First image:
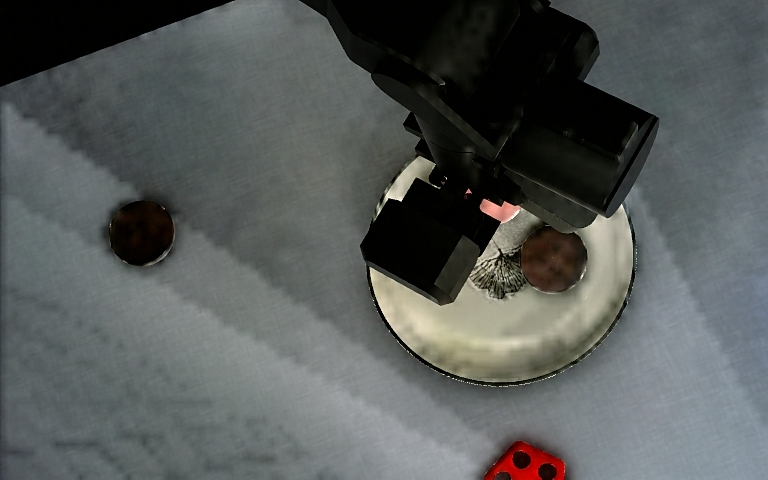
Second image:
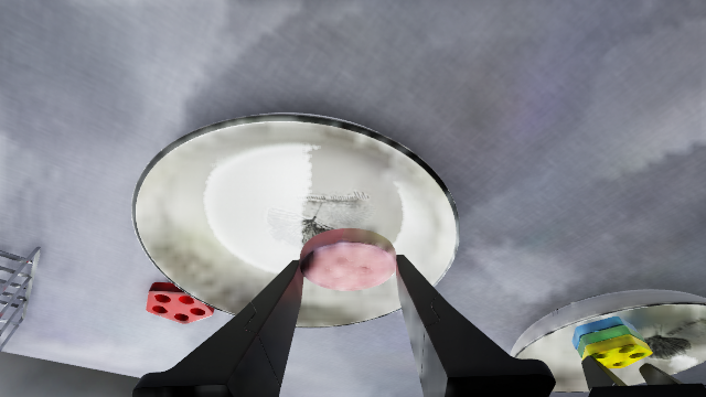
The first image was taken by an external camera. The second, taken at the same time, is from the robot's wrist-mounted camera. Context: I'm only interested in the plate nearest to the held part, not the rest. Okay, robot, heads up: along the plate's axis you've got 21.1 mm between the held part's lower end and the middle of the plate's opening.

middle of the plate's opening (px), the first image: (499, 253)
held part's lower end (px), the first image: (490, 191)
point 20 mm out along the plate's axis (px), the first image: (499, 246)
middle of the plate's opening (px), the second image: (301, 254)
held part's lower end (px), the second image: (348, 255)
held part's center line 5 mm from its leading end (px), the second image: (348, 264)
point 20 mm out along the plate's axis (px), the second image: (298, 284)
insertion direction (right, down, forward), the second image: [-0.01, -0.68, 0.73]
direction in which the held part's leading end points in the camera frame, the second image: [-0.01, -0.75, 0.66]
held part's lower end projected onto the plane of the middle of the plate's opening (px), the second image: (348, 222)
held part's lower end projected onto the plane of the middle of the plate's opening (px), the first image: (490, 199)
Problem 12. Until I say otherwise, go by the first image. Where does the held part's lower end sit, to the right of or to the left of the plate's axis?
left
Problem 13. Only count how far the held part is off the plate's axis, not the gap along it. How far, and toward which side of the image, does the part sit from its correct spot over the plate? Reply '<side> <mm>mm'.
left 5mm
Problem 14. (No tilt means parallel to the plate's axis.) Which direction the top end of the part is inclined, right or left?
It is inclined to the right.
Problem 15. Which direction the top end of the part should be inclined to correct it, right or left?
It should be inclined to the left.
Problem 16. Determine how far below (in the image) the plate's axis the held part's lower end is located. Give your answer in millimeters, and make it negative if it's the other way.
-37
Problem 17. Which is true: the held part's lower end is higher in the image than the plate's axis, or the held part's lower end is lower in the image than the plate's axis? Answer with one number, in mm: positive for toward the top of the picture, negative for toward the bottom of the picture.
37
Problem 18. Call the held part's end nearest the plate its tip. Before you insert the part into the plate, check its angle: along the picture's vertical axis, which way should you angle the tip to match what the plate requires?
Down
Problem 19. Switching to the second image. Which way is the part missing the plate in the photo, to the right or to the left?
It's missing it to the right.
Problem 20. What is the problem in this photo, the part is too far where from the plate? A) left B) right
B
